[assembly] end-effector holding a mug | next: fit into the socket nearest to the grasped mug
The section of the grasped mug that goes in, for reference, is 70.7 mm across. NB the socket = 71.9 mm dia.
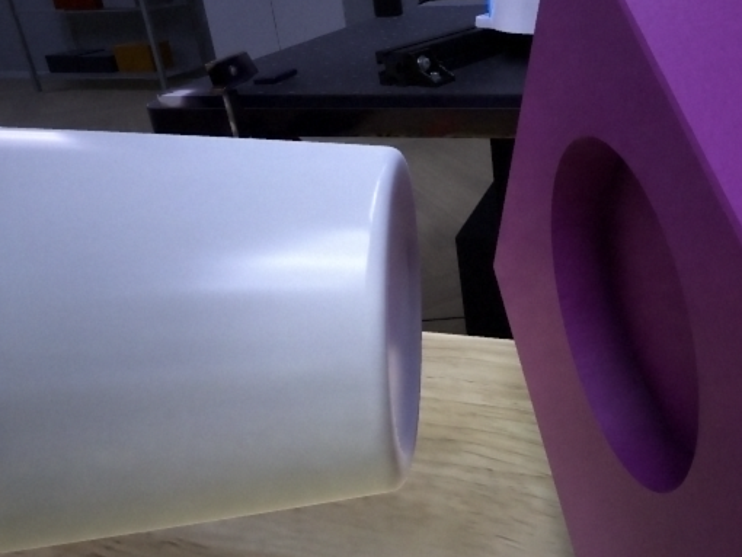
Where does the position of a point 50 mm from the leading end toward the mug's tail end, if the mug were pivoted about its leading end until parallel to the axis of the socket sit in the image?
x=138, y=368
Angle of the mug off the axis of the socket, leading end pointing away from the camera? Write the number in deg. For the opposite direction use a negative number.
-10.0
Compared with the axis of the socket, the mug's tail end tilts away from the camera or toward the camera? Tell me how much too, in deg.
Away, 10.0 degrees
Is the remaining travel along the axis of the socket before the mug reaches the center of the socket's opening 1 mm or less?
No
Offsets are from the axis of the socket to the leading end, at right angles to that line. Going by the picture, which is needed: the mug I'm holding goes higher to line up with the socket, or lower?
lower
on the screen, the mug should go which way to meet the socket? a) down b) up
a
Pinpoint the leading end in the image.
x=410, y=311
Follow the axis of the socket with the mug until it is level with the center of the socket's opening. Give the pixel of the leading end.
x=582, y=275
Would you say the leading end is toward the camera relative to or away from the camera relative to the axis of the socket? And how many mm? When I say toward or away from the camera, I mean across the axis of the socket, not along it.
Away, 12.1 mm
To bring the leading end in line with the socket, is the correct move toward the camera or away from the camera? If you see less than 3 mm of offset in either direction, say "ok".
Toward
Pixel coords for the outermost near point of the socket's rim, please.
x=684, y=299
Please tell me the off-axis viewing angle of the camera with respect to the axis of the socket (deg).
70.6 degrees
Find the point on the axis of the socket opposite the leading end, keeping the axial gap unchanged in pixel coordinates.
x=421, y=352
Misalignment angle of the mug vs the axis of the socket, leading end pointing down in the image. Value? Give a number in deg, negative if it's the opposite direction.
9.6
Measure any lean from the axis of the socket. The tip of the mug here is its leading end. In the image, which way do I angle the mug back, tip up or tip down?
Tip up
